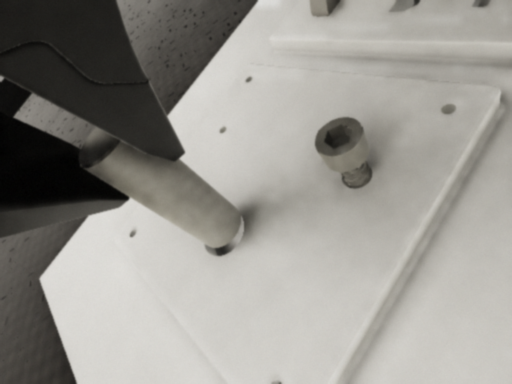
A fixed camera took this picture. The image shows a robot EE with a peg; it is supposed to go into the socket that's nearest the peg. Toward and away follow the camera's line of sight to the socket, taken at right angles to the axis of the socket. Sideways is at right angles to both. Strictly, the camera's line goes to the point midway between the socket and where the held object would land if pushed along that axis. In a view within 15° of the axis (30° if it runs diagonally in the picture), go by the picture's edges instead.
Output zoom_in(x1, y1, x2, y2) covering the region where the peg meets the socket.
zoom_in(30, 100, 290, 360)
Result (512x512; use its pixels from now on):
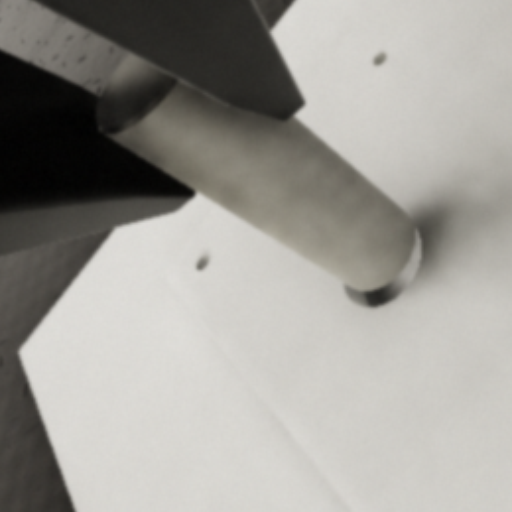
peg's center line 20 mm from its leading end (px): (303, 194)
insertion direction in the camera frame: [0.49, 0.48, 0.73]
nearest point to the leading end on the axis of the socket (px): (368, 252)
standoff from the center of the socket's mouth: 3.9 mm

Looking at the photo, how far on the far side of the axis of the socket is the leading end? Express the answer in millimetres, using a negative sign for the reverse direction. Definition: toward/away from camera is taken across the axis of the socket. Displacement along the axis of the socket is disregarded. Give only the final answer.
-1.6
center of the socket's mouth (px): (380, 260)
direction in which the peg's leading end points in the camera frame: [0.49, 0.50, 0.72]

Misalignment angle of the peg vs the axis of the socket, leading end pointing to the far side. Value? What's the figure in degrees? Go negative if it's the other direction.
-1

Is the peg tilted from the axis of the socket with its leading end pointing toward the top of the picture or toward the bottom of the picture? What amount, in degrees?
1° down

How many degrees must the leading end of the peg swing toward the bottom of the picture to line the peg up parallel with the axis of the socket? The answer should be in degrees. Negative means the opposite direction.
-1
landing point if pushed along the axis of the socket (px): (390, 257)
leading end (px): (378, 248)
